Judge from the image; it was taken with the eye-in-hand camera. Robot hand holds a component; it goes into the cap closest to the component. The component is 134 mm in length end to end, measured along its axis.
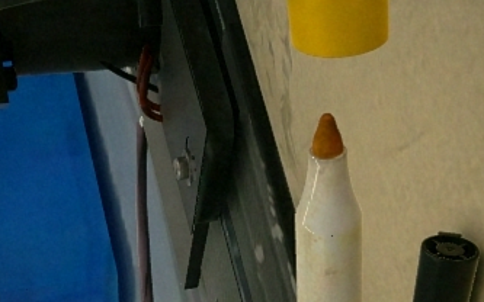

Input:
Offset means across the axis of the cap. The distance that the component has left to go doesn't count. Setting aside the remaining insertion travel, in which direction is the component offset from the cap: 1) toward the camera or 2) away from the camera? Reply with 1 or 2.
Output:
1
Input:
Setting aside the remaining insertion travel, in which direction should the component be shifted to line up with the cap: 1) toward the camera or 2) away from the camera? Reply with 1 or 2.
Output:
2
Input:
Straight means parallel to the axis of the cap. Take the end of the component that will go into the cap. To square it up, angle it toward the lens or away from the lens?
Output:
Away from the lens
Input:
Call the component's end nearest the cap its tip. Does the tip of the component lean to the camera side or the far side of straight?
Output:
It leans to the camera side, by 3°.
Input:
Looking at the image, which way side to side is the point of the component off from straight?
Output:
Right
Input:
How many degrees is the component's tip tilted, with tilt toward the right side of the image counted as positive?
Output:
3°
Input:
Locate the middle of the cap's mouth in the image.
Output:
(340, 38)
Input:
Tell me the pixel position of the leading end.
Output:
(327, 114)
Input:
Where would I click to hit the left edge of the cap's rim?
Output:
(297, 42)
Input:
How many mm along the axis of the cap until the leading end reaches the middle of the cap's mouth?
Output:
6.0 mm
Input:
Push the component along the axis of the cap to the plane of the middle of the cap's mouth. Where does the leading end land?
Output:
(323, 62)
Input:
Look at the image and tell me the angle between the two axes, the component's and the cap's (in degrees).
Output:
4°
